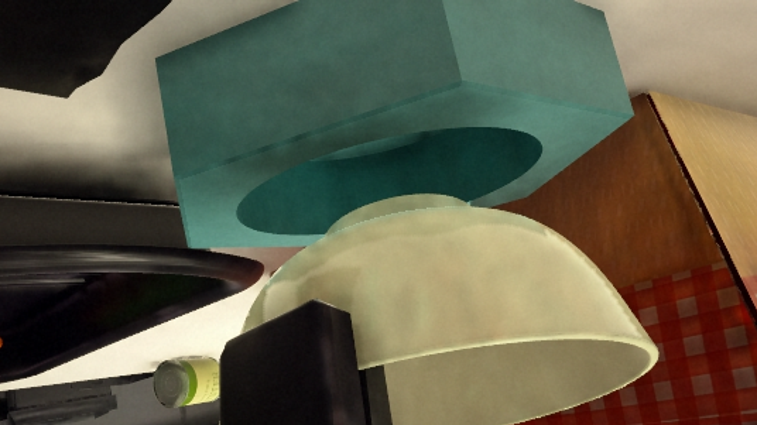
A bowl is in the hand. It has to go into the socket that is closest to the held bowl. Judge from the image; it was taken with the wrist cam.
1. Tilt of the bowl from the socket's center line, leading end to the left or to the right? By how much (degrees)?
Right, 1°
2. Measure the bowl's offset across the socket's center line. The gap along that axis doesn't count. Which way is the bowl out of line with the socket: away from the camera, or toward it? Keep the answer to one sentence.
It is out of line toward the camera.
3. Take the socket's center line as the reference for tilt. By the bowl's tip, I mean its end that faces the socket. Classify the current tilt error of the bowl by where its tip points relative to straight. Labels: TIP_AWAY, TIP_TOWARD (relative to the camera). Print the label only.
TIP_AWAY
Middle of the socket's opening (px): (388,190)
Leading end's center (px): (399,231)
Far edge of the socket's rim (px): (395,223)
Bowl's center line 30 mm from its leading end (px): (427,369)
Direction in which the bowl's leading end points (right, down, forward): [-0.15, -0.90, 0.40]
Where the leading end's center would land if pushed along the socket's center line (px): (383,162)
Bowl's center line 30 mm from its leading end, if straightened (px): (430,372)
